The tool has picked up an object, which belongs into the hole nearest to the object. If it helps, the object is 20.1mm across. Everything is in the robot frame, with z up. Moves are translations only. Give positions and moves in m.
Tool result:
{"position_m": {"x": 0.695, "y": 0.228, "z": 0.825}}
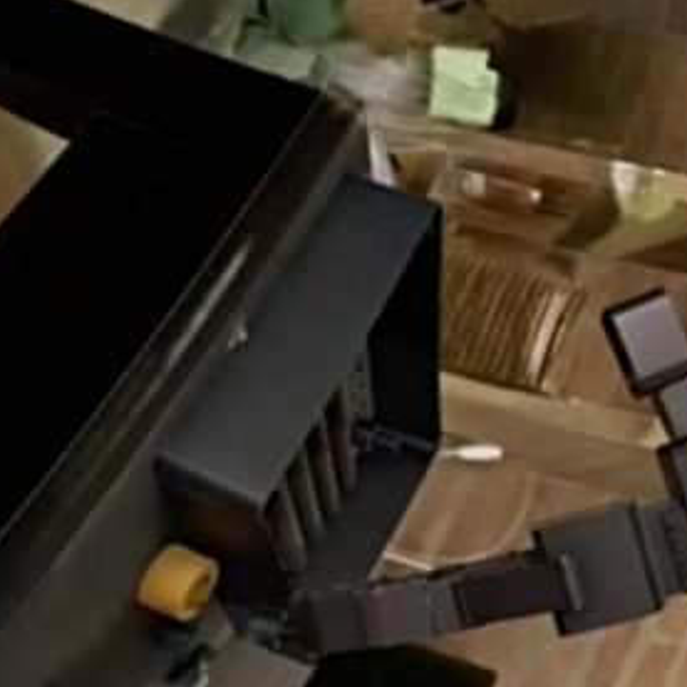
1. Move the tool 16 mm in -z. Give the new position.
{"x": 0.695, "y": 0.228, "z": 0.809}
